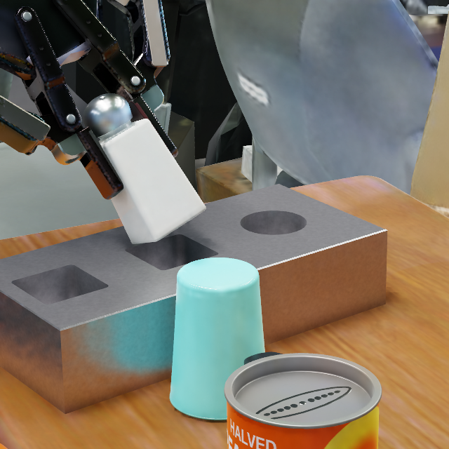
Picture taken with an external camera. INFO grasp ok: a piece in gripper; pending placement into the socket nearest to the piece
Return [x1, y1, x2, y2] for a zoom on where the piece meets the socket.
[30, 40, 310, 320]
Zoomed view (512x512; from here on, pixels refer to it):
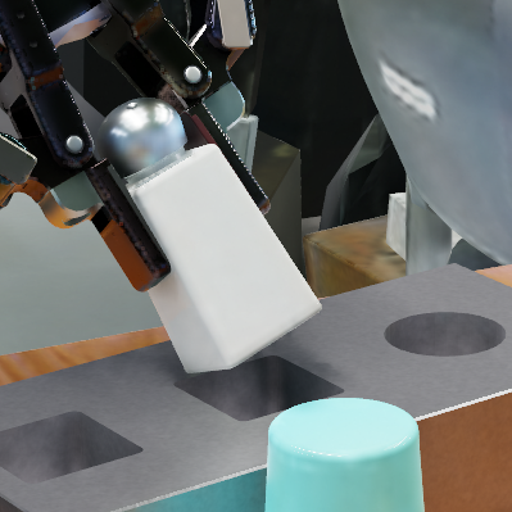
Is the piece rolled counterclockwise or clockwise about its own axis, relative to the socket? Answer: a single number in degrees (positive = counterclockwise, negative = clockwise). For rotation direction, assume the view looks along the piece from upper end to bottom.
-4
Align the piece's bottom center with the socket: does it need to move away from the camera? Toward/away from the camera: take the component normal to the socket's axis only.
no
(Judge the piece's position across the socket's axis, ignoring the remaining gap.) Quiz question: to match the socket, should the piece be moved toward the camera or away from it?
Toward it
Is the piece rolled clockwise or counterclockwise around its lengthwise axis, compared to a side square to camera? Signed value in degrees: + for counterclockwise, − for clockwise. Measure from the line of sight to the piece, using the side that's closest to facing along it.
22
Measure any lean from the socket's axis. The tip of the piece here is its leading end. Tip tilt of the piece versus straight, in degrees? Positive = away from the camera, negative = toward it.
-11°
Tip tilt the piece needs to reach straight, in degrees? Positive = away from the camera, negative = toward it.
+11°
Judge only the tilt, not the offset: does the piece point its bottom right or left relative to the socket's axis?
right
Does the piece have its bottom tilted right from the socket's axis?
yes
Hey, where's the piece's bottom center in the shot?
(255, 342)
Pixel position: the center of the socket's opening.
(258, 387)
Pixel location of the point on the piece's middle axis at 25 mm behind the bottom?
(213, 268)
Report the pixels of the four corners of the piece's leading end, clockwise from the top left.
(185, 375), (277, 316), (326, 308), (231, 370)
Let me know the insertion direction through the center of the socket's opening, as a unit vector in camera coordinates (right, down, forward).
[0.01, 0.93, 0.36]
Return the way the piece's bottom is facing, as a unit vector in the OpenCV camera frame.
[0.48, 0.86, 0.18]
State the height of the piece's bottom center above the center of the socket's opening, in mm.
10.9
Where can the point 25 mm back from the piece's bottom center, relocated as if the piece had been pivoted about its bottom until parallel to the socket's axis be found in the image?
(252, 261)
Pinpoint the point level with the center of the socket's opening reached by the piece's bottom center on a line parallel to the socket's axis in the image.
(256, 376)
